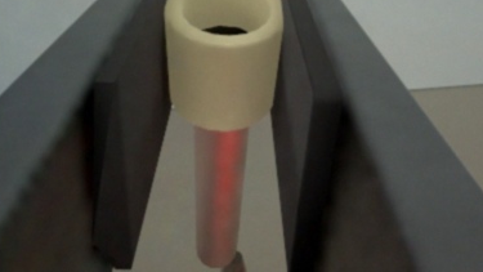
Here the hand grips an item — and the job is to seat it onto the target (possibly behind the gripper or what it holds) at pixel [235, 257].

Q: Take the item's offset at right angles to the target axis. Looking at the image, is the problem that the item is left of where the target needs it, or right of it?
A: It's left of it.

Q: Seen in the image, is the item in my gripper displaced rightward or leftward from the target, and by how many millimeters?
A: Leftward, 5.8 mm

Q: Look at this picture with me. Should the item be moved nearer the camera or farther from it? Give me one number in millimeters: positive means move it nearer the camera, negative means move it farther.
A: +1.6 mm
